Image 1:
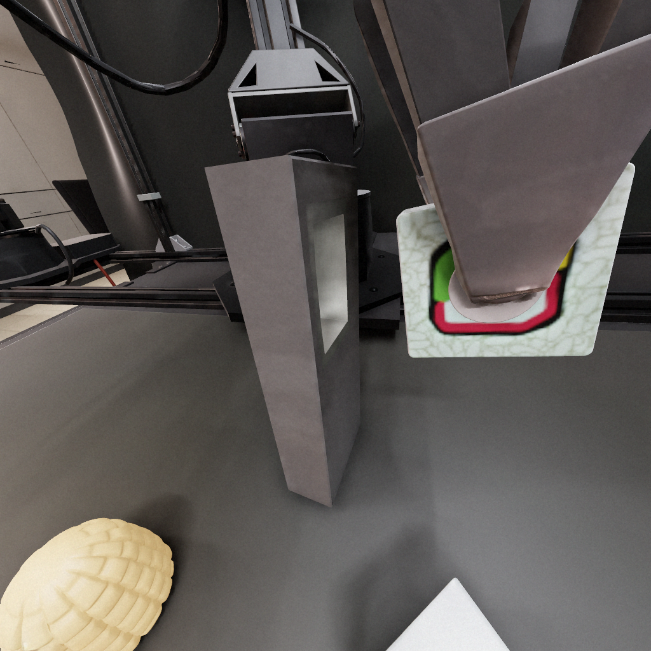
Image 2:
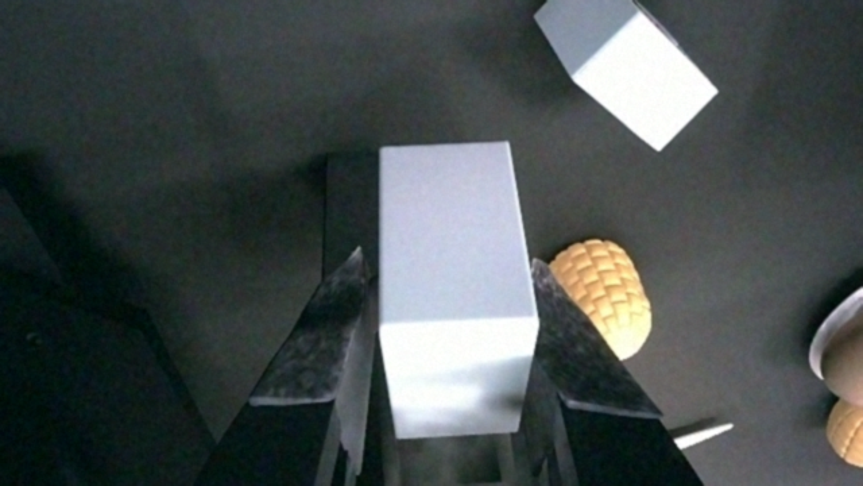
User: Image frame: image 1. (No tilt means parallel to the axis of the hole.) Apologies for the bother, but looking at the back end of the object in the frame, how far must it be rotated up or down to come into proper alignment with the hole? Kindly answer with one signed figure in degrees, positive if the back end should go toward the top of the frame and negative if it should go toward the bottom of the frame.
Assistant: -10°

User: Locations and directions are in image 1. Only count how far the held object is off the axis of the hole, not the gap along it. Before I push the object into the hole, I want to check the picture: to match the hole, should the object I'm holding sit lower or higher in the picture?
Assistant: lower

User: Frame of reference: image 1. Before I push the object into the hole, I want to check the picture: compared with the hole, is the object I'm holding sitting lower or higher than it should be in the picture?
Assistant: higher

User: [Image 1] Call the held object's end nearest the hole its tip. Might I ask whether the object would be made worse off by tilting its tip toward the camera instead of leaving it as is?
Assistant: Yes

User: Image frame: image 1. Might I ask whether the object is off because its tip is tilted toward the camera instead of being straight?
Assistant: Yes
